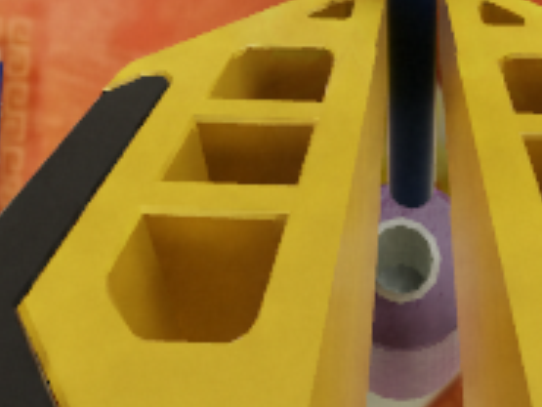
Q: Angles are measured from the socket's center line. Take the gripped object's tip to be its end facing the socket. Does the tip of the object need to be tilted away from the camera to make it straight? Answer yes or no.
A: yes
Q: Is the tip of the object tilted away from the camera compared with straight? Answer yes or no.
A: no
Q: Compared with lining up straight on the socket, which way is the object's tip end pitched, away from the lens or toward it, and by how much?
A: Toward the lens, 5.1°
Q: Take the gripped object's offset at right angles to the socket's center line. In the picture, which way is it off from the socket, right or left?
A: right
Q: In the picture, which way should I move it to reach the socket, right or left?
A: left
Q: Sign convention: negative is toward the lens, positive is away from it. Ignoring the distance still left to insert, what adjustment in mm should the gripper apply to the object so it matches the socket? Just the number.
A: -2
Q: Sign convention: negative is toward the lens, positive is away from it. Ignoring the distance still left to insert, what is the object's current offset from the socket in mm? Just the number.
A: 2
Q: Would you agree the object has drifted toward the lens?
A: No
